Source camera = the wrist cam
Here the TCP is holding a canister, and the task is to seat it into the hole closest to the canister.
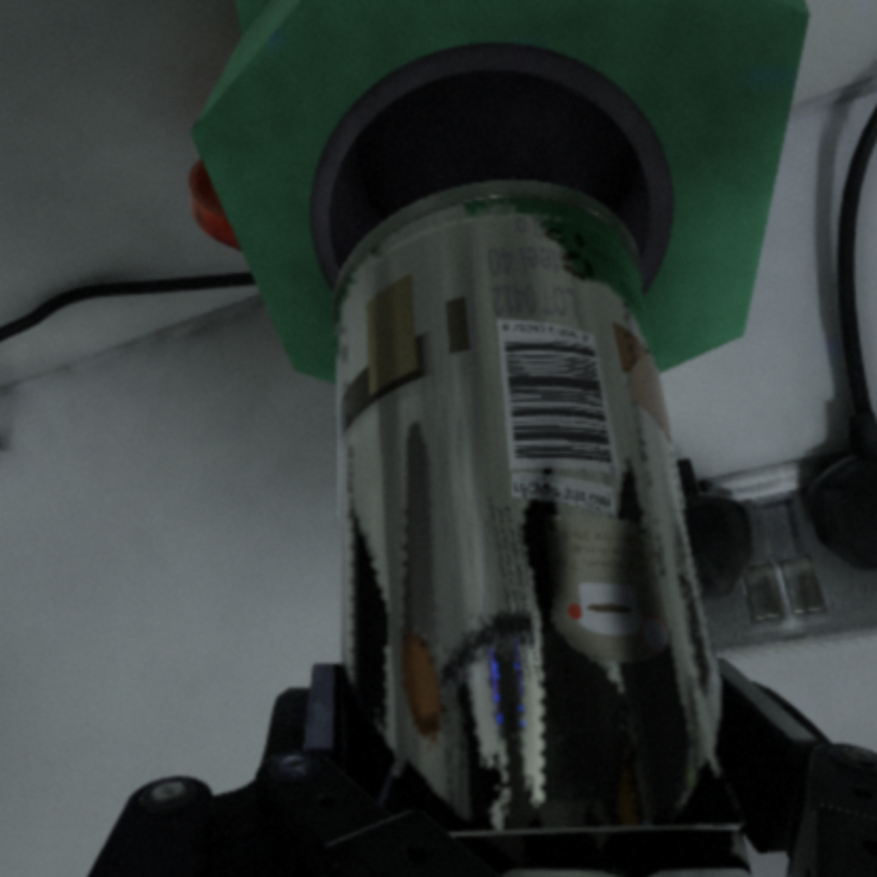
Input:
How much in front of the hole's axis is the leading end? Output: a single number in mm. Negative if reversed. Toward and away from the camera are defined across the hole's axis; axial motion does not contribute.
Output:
-8
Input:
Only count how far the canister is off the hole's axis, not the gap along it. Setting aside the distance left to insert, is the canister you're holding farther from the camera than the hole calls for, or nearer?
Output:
Farther
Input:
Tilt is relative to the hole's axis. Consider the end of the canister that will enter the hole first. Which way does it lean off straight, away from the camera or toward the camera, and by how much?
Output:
Toward the camera, 10°
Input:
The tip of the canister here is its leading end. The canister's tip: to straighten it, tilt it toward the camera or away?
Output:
Away, by 10°.
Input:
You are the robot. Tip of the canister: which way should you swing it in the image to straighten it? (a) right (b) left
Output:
a
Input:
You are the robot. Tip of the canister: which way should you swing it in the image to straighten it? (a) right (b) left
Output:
a
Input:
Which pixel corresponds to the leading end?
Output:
x=482, y=306
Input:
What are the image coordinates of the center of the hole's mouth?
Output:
x=483, y=241
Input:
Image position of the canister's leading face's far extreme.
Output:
x=465, y=393
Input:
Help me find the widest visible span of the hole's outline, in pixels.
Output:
321
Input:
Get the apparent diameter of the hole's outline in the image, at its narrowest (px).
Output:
290
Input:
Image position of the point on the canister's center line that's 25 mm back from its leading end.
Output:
x=490, y=391
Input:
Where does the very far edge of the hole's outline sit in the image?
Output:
x=467, y=360
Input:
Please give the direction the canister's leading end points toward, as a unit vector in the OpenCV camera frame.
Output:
[-0.03, -0.93, 0.36]
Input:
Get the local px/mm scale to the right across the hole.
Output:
4.0
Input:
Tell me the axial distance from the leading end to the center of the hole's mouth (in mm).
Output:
15
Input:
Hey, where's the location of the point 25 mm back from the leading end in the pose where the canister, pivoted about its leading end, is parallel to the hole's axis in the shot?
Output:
x=472, y=377
